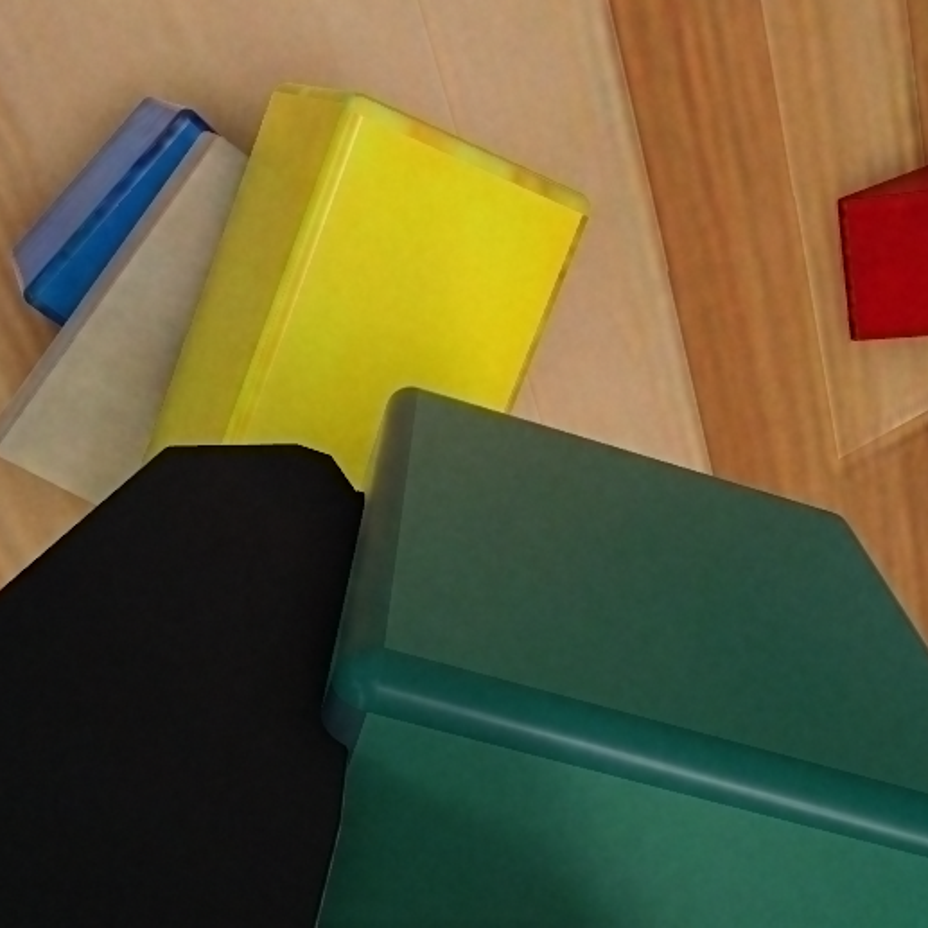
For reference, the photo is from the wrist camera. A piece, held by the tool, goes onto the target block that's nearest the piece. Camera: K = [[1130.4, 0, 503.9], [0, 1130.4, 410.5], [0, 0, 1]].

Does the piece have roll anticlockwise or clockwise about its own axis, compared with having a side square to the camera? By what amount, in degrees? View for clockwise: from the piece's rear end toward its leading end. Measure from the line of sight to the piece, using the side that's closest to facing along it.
clockwise, 24 deg

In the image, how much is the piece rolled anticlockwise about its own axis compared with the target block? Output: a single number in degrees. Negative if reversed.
6

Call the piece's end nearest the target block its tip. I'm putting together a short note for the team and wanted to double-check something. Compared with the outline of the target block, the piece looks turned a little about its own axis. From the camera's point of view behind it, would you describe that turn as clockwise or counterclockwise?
Counterclockwise

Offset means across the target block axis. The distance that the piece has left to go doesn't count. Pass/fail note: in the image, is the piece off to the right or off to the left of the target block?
Off to the left

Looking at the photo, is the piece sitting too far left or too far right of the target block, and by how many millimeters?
Too far left, 3 mm

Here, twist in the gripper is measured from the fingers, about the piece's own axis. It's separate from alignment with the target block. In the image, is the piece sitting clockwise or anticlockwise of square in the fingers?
anticlockwise

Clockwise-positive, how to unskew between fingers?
+3°

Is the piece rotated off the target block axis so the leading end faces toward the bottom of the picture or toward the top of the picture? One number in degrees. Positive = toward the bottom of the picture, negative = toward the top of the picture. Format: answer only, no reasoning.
-3

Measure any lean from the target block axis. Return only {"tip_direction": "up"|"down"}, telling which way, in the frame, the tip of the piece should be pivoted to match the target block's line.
{"tip_direction": "down"}

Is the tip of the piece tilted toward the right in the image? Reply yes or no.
yes

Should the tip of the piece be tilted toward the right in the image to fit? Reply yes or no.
no

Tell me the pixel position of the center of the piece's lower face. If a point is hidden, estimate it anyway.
(551, 637)

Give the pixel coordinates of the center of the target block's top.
(375, 438)

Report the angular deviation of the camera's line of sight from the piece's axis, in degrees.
33 deg

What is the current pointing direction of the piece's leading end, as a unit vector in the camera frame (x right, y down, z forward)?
[-0.02, -0.37, 0.93]

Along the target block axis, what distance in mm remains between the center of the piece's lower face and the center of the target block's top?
43 mm

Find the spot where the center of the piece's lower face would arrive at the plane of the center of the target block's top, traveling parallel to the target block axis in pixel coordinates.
(346, 438)
